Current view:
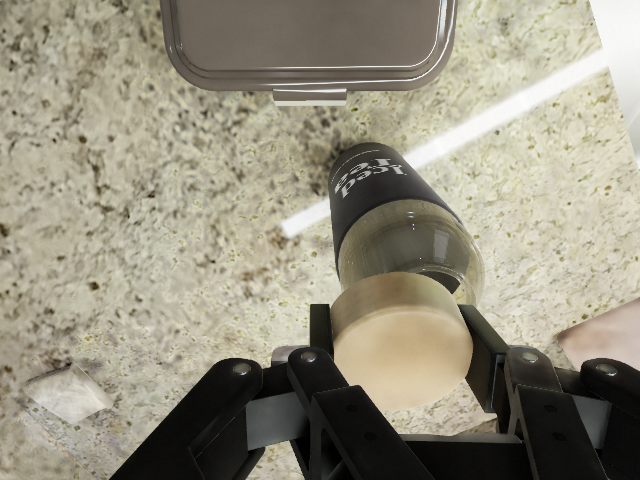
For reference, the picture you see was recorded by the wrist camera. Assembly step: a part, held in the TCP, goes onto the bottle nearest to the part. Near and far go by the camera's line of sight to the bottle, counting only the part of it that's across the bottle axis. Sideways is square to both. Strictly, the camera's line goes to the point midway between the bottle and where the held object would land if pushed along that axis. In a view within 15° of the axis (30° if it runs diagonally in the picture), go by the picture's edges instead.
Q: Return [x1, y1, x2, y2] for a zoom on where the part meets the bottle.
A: [250, 190, 530, 470]
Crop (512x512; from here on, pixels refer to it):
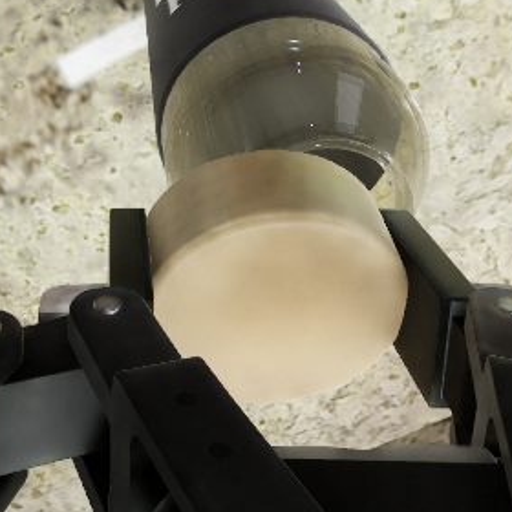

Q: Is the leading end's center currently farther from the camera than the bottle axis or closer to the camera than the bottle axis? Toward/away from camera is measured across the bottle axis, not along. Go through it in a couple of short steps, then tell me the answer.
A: Leading end at [258, 242], bottle at [322, 222]
Gap along the axis ≈ 12.4 mm
Pushed straight on, it lands at [249, 212]
Its miss has a component of 33.2 px closer to the camera
Scale that way ≈ 3.87 px/mm
Offset = 33.2 / 3.87 = 8.6 mm
So: Closer

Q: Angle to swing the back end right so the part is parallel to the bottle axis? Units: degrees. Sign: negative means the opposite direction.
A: +3

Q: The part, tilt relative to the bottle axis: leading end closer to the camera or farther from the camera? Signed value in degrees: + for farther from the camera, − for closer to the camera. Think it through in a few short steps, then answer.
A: If it were straight, the part would be seen about 34° from end-on
It's seen about 43° from end-on
Its back end leans 43 - 34 = 9° farther from the camera, so its leading end points closer to the camera
So: -9

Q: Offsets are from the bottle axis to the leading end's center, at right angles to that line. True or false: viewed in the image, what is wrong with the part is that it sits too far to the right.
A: False

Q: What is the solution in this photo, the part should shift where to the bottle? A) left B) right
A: B

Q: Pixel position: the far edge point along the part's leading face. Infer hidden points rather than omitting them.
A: [290, 321]

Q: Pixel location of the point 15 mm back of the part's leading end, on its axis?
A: [270, 295]

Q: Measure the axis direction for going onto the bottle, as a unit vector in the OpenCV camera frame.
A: [-0.01, -0.37, 0.93]

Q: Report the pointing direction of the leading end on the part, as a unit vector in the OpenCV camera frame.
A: [-0.02, -0.52, 0.86]
